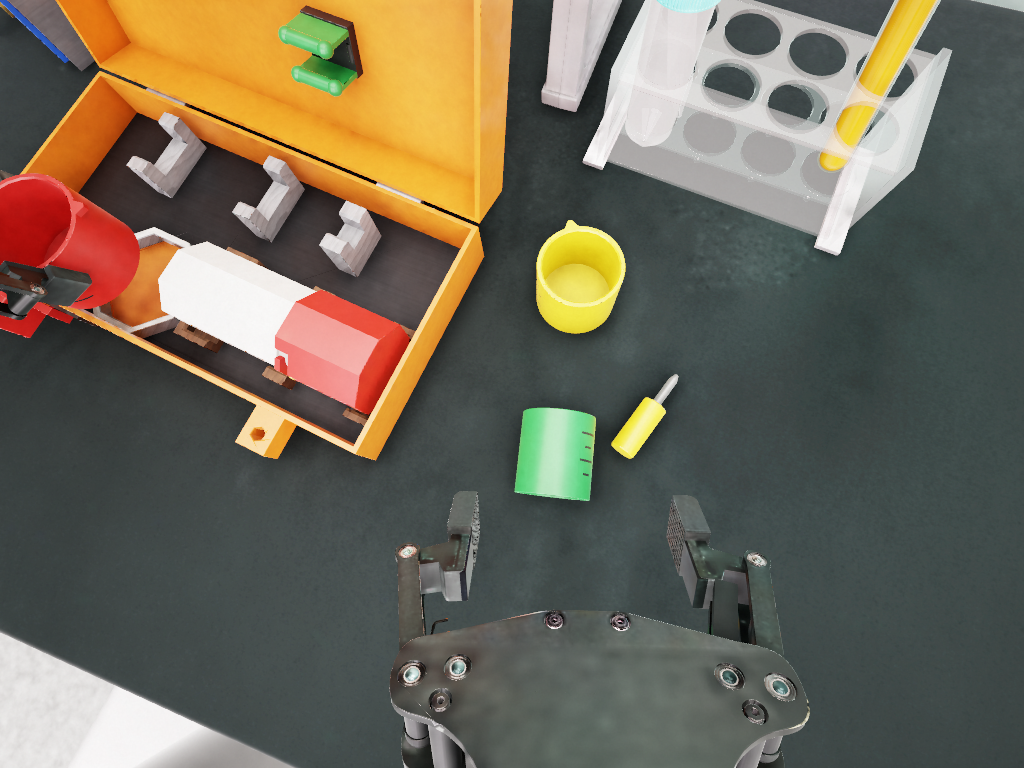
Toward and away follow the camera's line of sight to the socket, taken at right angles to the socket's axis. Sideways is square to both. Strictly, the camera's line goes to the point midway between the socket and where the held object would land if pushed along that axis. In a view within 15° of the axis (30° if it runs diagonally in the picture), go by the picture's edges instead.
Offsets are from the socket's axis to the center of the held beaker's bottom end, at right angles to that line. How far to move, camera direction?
1.8 mm toward the camera.
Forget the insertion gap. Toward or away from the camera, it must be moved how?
Toward the camera
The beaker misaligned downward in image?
Yes
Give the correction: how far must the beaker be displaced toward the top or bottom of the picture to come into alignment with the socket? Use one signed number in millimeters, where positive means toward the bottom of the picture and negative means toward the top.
-6.0 mm
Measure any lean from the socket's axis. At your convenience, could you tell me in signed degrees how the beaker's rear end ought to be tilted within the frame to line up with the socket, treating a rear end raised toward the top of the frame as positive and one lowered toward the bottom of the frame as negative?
+1.6°
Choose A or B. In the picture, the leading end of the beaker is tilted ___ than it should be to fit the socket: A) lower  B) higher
B
